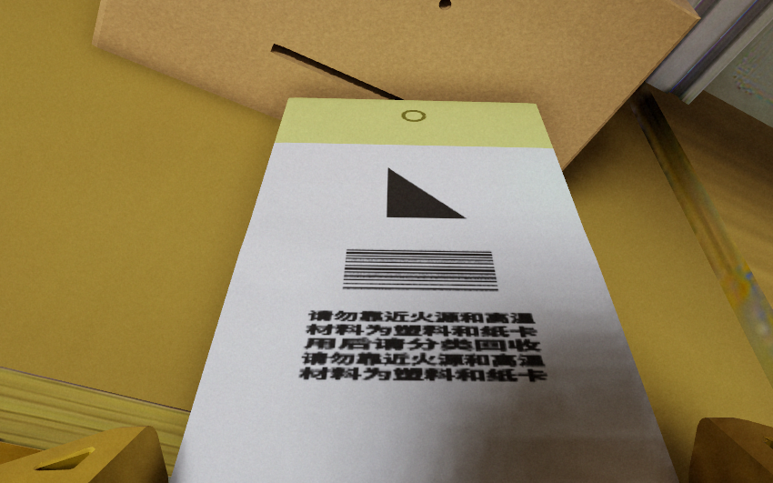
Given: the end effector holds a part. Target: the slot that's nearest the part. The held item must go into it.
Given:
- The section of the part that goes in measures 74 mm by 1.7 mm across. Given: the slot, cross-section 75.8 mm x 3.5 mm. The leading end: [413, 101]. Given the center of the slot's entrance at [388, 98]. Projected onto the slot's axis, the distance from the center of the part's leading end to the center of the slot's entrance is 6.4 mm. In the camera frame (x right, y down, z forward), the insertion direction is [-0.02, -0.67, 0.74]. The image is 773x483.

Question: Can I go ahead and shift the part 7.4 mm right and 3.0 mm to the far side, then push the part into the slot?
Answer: Not yet. That move goes the wrong way. Swing the part's tail end 5.5° to the far side, pivoting on its leading end. Twist it 26.1° clockwise, as seen from its tail end. Move the part 7.4 mm left and 3.0 mm to the far side. Then slide it straight in.
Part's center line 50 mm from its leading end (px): [416, 203]
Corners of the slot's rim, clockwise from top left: [274, 42], [494, 138], [488, 146], [269, 52]
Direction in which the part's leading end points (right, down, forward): [-0.01, -0.60, 0.80]
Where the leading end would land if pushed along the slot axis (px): [412, 89]
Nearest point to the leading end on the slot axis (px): [388, 109]
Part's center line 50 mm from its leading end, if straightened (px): [417, 219]
